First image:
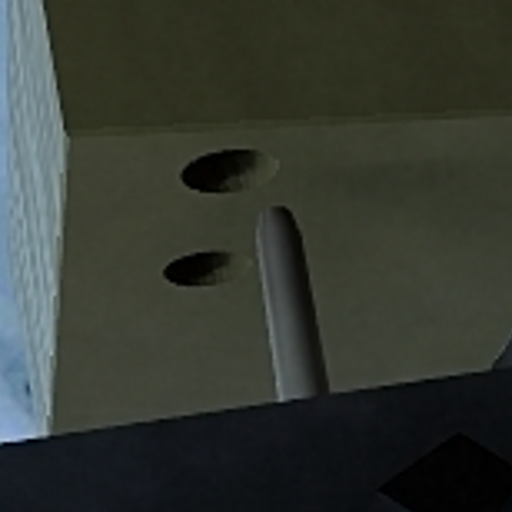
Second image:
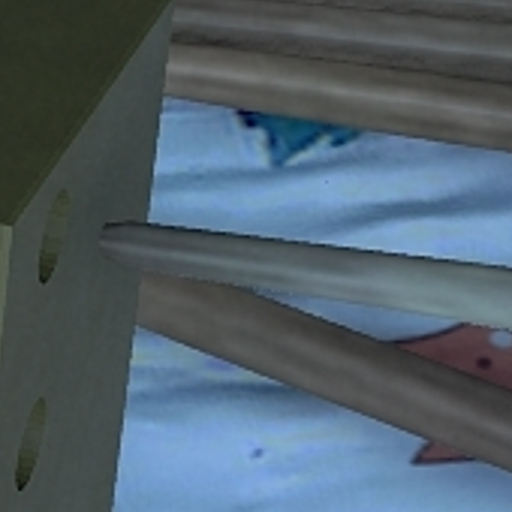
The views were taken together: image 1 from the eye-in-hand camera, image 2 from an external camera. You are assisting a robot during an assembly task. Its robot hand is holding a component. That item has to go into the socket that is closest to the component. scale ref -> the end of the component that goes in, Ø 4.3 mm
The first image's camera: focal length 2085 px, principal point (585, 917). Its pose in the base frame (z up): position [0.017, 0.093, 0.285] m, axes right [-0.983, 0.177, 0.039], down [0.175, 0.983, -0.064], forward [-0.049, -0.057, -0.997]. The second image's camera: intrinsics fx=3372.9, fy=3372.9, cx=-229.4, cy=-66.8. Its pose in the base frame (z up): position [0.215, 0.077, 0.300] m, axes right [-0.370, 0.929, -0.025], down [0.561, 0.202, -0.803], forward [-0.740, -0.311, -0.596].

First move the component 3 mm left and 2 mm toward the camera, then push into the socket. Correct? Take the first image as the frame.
No. Tilt the component's tail end 7 degrees away from the camera, pivoting on its leading end. Then make that move, and guide it straight in.
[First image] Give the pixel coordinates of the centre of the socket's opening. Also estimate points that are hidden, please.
(229, 171)
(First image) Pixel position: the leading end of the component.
(275, 215)
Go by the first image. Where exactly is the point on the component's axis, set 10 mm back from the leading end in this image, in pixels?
(294, 331)
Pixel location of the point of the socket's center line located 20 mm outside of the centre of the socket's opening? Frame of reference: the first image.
(272, 419)
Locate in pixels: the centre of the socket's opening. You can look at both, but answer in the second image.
(53, 236)
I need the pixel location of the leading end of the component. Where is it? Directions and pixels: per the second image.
(104, 240)
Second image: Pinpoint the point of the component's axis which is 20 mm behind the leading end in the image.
(355, 276)
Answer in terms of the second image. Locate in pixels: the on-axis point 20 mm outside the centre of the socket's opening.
(306, 296)
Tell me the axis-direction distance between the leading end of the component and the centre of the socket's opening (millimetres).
3
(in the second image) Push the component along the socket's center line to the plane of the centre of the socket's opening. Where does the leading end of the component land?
(64, 230)
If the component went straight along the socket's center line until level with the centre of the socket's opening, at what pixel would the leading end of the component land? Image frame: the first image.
(268, 175)
